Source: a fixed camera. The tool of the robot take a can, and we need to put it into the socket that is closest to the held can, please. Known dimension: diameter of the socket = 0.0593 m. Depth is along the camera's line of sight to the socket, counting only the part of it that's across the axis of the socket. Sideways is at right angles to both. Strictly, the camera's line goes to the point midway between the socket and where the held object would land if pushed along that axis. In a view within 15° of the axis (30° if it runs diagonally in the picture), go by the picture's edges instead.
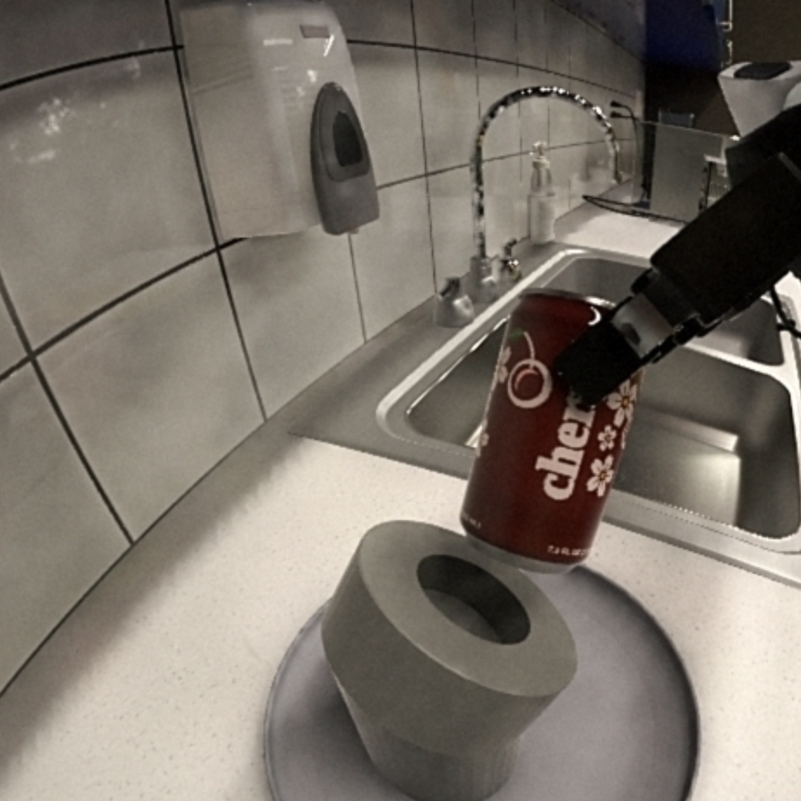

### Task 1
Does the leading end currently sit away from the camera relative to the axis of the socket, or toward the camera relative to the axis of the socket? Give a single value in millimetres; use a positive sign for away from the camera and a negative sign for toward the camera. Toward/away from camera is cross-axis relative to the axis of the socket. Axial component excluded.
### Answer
-1.8

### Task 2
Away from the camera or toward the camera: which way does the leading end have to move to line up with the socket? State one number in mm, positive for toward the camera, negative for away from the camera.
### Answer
-1.8

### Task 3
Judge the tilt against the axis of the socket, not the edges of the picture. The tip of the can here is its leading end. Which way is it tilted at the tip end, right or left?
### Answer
right

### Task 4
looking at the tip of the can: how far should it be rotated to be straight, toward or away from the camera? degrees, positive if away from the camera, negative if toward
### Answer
+5.1°
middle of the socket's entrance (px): [475, 596]
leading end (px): [519, 552]
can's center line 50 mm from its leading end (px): [552, 438]
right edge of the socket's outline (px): [529, 634]
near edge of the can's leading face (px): [508, 566]
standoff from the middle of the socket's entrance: 30.0 mm
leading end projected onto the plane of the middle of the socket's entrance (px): [483, 604]
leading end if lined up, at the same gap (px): [510, 545]
